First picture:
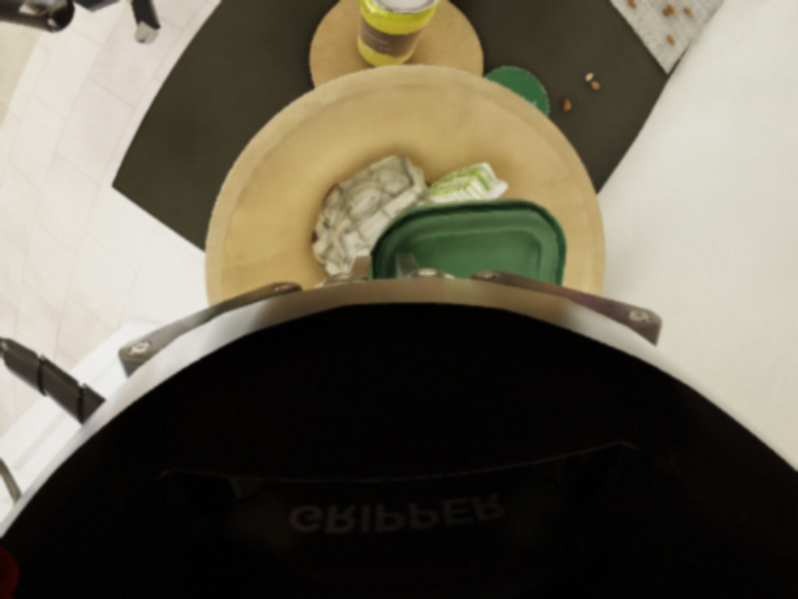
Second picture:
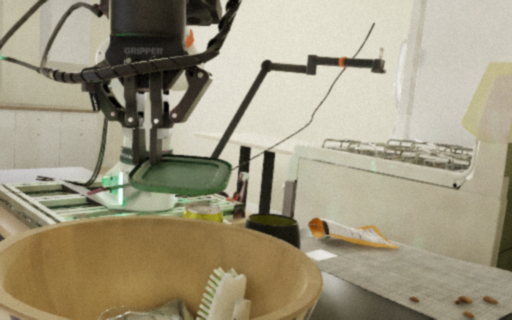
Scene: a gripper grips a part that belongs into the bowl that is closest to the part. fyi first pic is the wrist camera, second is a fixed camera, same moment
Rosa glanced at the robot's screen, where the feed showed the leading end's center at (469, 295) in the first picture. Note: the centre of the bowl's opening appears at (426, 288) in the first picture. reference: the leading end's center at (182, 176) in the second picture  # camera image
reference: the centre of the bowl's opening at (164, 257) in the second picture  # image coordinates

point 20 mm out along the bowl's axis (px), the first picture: (432, 298)
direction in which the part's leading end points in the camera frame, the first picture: [-0.12, -0.51, 0.85]
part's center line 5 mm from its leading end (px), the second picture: (182, 171)
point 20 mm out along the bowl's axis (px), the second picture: (165, 237)
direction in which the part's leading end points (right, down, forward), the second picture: [-0.06, 0.95, 0.31]
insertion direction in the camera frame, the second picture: [-0.09, 0.99, 0.13]
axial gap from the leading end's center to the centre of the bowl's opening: 78 mm
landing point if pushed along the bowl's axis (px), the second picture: (176, 251)
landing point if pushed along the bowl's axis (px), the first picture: (435, 257)
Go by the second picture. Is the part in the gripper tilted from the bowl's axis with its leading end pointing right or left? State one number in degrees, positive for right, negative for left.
3
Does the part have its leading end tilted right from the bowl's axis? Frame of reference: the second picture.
yes
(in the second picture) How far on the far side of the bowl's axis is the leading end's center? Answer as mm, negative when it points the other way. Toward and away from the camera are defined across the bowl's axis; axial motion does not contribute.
20
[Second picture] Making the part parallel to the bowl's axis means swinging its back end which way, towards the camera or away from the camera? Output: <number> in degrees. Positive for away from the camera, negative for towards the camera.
10
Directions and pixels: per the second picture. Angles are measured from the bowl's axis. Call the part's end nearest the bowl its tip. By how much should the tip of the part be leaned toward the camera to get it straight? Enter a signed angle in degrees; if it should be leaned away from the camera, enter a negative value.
10°
